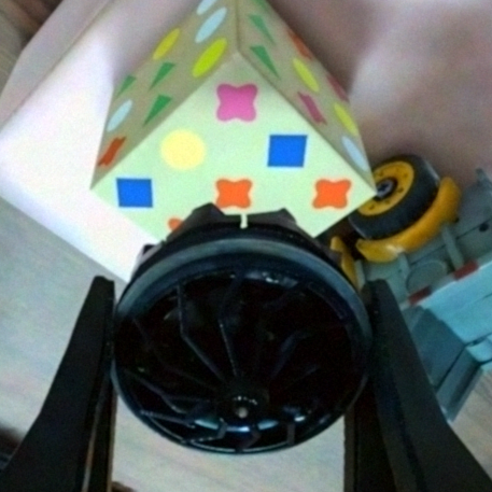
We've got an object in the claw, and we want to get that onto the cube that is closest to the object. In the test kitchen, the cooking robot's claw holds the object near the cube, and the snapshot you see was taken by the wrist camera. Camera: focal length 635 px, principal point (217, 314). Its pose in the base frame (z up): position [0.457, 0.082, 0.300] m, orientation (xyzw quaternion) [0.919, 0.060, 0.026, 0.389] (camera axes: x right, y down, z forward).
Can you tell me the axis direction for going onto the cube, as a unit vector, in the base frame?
[0.00, 0.00, -1.00]
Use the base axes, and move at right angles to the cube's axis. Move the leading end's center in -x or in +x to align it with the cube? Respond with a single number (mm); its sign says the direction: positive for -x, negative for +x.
0
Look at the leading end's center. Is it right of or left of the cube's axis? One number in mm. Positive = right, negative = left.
0
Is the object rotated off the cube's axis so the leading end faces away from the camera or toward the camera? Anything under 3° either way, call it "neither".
away
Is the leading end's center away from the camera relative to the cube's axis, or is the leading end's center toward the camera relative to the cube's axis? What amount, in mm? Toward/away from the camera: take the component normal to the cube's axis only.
0 mm
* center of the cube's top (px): (233, 194)
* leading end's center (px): (238, 298)
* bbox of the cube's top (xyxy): [86, 48, 379, 298]
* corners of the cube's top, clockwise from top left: (86, 193), (238, 48), (379, 195), (229, 298)
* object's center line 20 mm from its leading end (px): (241, 351)
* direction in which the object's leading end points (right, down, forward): [0.00, -0.55, 0.84]
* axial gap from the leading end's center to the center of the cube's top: 40 mm
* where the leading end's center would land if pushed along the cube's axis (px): (235, 193)
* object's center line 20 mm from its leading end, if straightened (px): (241, 368)
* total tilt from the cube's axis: 13°
